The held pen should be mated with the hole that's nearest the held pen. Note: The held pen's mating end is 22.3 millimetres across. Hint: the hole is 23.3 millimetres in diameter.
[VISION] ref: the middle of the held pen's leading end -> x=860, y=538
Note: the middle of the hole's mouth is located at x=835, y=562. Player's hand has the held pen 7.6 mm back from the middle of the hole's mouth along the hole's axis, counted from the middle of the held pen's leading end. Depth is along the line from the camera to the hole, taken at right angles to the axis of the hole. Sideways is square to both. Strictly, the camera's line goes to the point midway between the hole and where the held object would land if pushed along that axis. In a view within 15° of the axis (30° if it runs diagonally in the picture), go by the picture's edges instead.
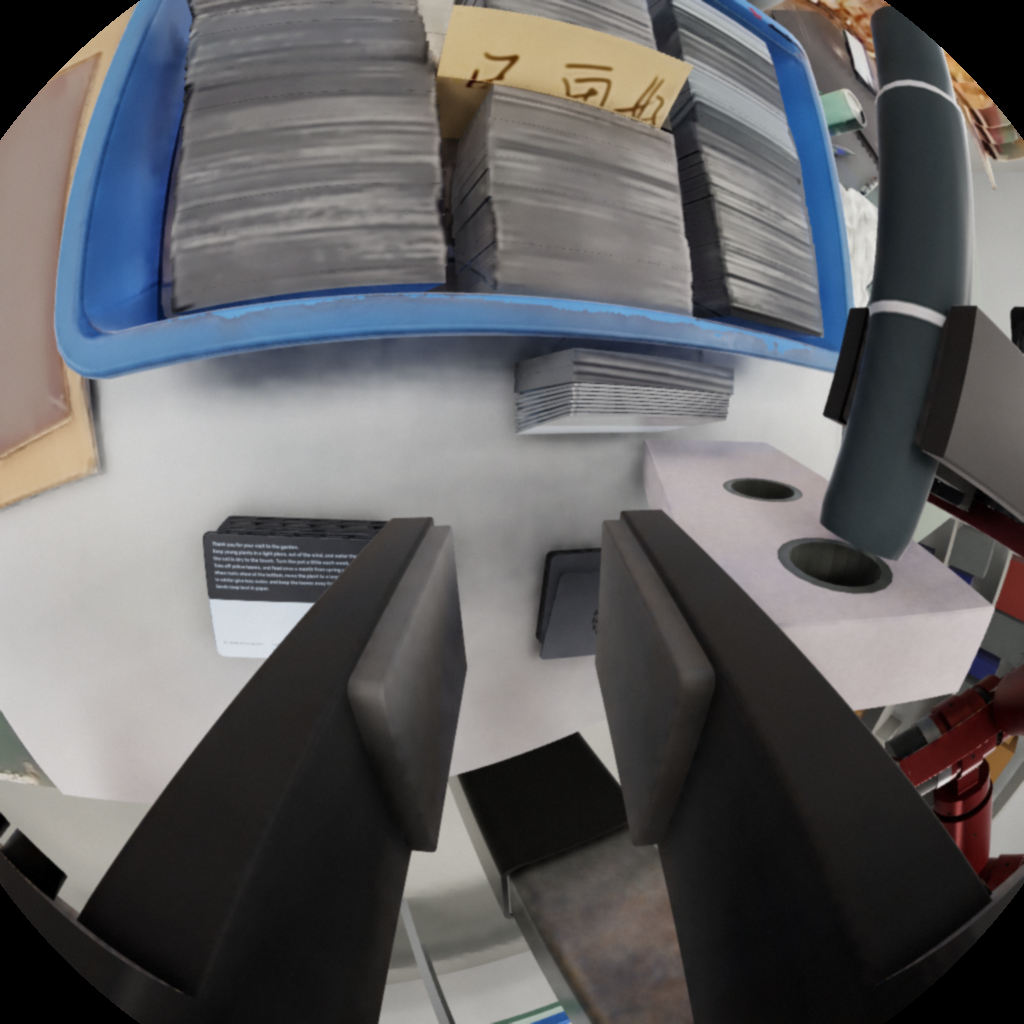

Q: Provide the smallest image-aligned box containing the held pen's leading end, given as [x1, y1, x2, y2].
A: [818, 518, 900, 561]
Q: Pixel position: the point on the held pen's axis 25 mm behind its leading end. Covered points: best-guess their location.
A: x=897, y=427
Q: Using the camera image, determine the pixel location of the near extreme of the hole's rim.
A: x=829, y=583
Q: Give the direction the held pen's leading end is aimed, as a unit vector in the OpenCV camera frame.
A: [-0.19, 0.92, 0.35]
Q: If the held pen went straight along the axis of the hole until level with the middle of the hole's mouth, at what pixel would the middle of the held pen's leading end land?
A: x=852, y=571
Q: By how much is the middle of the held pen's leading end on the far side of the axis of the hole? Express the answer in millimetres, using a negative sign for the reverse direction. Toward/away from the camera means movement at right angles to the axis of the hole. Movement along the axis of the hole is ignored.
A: -2.5
